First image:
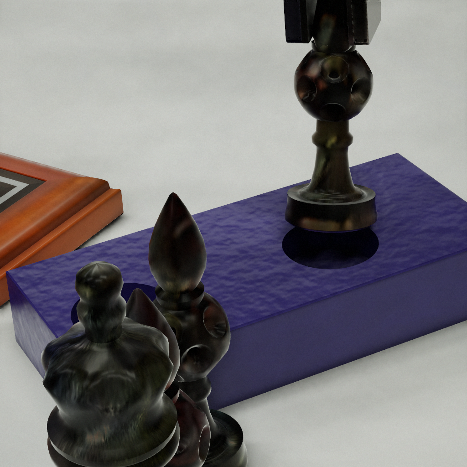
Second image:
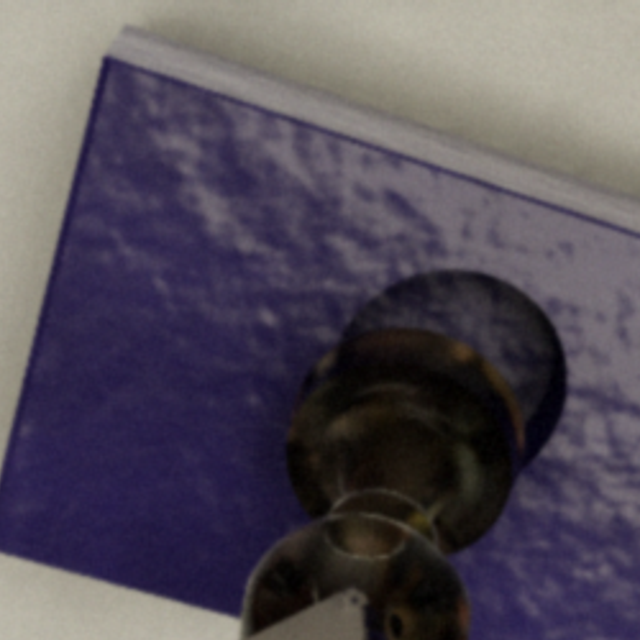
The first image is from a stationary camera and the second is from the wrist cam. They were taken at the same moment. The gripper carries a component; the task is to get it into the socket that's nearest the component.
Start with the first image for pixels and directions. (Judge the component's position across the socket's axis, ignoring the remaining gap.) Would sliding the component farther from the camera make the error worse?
Yes
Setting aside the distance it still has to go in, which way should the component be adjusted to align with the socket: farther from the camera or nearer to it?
Nearer
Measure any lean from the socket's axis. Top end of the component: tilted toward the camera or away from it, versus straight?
Away
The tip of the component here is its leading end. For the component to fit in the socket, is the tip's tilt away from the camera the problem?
No
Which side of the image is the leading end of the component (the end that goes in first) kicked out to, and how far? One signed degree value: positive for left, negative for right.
2°
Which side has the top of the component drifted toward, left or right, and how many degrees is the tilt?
Right, 2°
